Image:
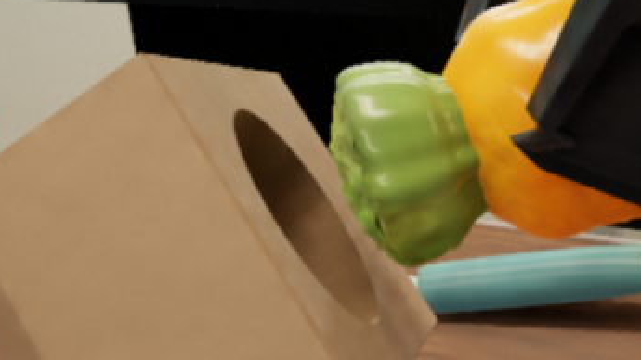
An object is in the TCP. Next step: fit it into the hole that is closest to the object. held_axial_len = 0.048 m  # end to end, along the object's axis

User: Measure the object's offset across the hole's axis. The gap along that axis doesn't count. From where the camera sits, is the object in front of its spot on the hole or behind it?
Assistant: behind
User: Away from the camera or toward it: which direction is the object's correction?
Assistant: Toward the camera.
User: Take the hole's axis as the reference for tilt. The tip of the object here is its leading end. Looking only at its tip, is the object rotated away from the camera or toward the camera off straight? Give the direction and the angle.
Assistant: Toward the camera, 9°
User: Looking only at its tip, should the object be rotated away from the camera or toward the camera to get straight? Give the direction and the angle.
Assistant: Away from the camera, 9°
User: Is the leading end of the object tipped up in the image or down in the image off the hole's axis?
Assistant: up
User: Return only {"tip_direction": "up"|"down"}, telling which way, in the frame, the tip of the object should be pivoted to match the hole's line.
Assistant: {"tip_direction": "down"}
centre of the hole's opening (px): (308, 213)
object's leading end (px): (337, 176)
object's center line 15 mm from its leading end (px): (432, 151)
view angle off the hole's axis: 77°
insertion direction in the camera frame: [-0.80, 0.55, 0.23]
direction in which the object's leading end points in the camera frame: [-0.96, 0.27, 0.11]
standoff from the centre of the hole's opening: 6.2 mm
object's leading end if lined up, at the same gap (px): (341, 192)
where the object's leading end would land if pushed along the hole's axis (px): (304, 198)
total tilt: 20°
